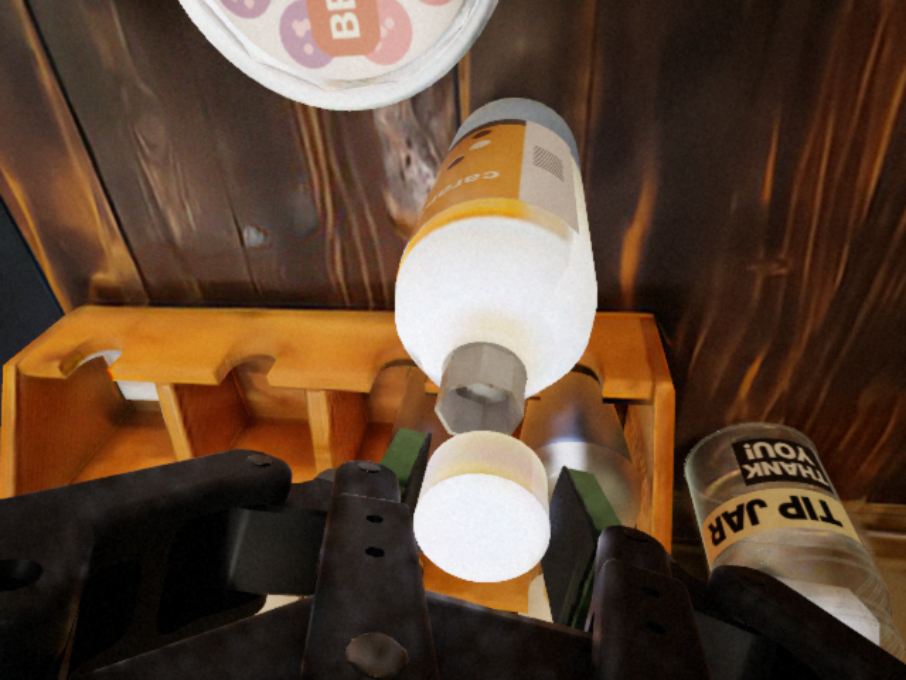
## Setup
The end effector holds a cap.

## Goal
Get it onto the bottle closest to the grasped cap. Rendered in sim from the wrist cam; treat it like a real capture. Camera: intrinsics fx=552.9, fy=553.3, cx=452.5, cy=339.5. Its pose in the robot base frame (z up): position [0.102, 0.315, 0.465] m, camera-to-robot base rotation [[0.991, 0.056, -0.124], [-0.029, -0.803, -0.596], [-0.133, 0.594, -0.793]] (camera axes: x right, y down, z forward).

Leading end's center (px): (485, 482)
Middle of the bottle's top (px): (478, 413)
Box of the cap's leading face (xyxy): [425, 430, 547, 530]
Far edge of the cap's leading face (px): (479, 530)
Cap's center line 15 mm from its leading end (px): (481, 520)
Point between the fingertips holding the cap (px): (485, 490)
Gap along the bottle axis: 26 mm
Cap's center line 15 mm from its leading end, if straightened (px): (480, 530)
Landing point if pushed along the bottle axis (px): (493, 415)

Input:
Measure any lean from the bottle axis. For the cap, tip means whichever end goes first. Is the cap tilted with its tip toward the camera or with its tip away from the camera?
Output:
It's tilted 13.7° with its tip away from the camera.

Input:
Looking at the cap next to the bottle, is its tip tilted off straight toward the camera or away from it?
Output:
Its tip is tilted off away from the camera.

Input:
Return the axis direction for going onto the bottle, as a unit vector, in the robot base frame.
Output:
[0.00, 0.00, -1.00]

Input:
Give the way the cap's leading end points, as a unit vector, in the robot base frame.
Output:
[-0.02, -0.24, -0.97]

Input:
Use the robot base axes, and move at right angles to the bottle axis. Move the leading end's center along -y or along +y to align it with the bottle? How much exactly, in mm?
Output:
+y, 1 mm

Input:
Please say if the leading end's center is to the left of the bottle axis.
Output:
No

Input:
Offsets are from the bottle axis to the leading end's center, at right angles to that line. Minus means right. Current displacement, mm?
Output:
-4 mm
